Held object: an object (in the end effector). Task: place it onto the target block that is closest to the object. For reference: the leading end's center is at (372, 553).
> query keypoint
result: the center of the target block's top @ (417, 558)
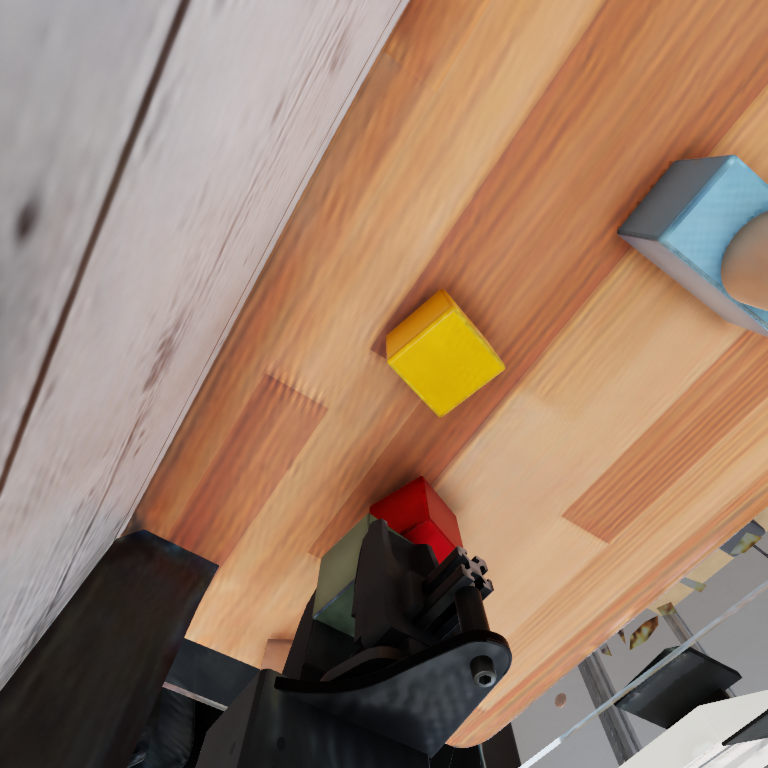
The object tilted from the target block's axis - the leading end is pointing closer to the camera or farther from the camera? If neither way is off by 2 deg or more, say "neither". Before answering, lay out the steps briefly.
Leading end at (372, 553)
10 mm back along its center line: (372, 573)
If it were straight, that would be at (372, 573)
The difference has a component of 0.4 px closer to the camera
At about 2.02 px/mm, that's 0.4 / 2.02 = 0.2 mm
Its back end leans asin(0.2 / 10) = 1° that way, so its leading end points farther from the camera
Answer: neither

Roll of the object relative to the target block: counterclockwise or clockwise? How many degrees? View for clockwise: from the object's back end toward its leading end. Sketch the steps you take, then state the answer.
Across its leading end, its midline runs from (344, 534) to (400, 572)
Matched to the target block, that would run from (350, 529) to (394, 576)
So it's rolled about 13° counterclockwise
Answer: 13 deg counterclockwise

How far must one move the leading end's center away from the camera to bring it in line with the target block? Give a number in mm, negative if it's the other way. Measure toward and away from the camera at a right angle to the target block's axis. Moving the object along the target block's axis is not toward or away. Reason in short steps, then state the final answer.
Leading end at (372, 553), target block at (417, 558)
Gap along the axis ≈ 3.9 mm
Pushed straight on, it lands at (372, 546)
Its miss has a component of 13.7 px closer to the camera
Scale that way ≈ 1.91 px/mm
Offset = 13.7 / 1.91 = 7.2 mm
Answer: 7.2

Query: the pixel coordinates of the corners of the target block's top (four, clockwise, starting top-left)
(366, 553), (428, 517), (468, 564), (408, 596)

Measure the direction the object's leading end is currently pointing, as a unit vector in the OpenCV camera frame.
[-0.02, -0.38, 0.93]

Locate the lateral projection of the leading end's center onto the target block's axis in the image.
(418, 566)

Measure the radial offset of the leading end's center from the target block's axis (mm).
19.3
